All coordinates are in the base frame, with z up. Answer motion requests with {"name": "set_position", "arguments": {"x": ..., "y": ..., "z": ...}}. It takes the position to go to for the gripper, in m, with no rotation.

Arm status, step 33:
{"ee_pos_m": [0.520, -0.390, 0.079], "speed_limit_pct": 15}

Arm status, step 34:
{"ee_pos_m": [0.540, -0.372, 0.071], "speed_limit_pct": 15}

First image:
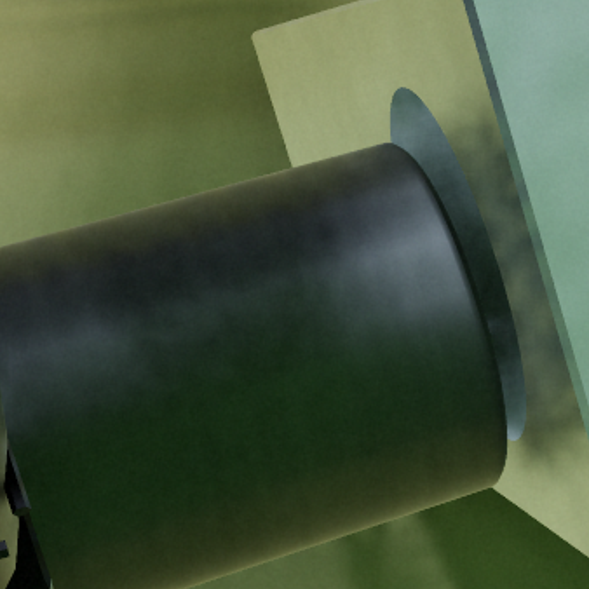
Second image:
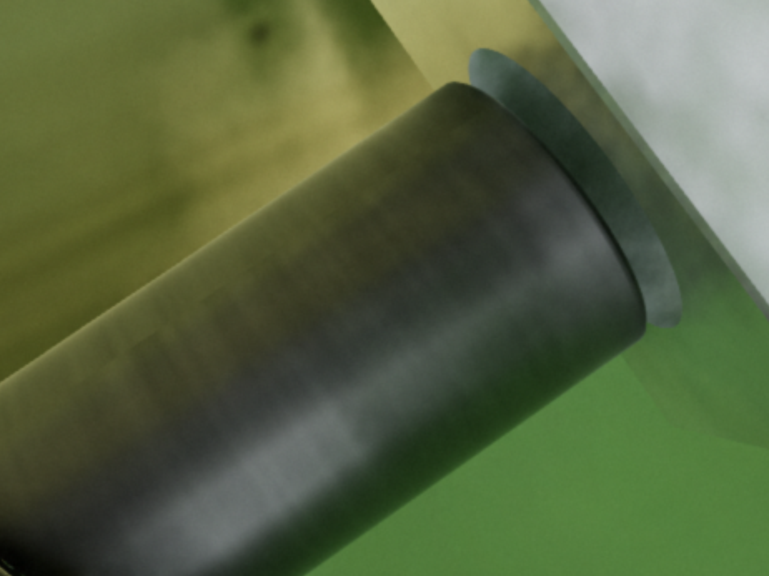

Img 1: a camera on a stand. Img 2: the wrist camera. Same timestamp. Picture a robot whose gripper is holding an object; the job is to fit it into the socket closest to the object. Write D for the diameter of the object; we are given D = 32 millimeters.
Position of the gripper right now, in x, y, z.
[0.540, -0.372, 0.071]
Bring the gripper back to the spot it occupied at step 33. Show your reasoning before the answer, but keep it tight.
Now at [0.540, -0.372, 0.071]
Move by [-0.020, -0.018, 0.008]
x: 0.540 - 0.020 = 0.520
y: -0.372 - 0.018 = -0.390
z: 0.071 + 0.008 = 0.079
Answer: {"name": "set_position", "arguments": {"x": 0.520, "y": -0.390, "z": 0.079}}
